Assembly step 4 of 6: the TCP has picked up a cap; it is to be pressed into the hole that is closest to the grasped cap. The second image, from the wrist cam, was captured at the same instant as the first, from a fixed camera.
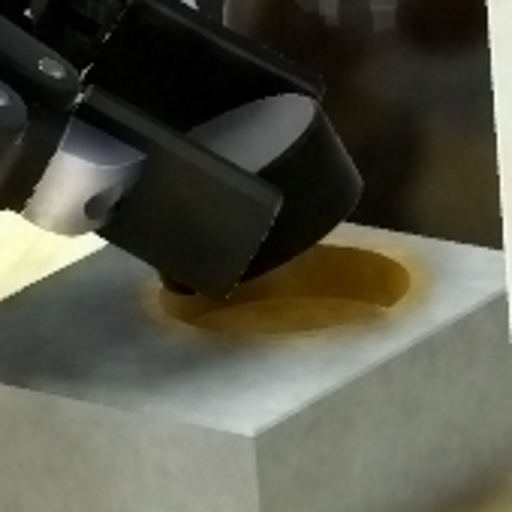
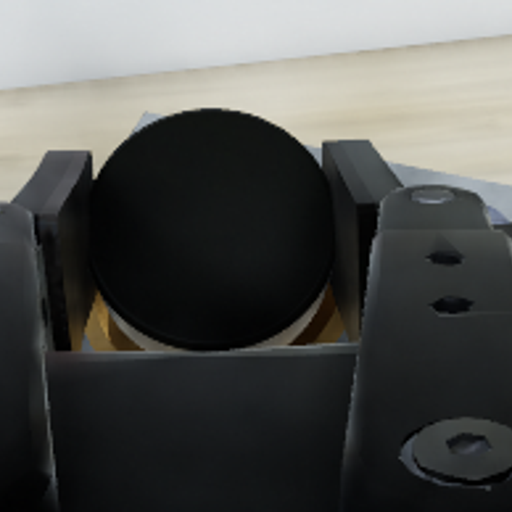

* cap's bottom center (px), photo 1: [262, 232]
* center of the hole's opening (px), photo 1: [284, 288]
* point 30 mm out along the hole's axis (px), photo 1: [272, 124]
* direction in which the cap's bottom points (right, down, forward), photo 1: [0.45, 0.83, 0.33]
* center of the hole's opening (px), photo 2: [216, 276]
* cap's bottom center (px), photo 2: [212, 253]
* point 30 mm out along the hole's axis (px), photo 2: [189, 160]
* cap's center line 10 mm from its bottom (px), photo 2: [211, 235]
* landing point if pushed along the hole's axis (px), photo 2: [221, 289]
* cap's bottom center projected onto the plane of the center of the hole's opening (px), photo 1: [266, 289]

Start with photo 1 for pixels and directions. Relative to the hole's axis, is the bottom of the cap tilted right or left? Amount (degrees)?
22.6° right

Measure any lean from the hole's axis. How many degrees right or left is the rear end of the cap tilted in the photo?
22.6° left.

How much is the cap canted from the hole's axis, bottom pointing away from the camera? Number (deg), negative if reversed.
1.5

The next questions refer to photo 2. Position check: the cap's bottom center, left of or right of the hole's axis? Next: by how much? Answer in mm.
0.2 mm right
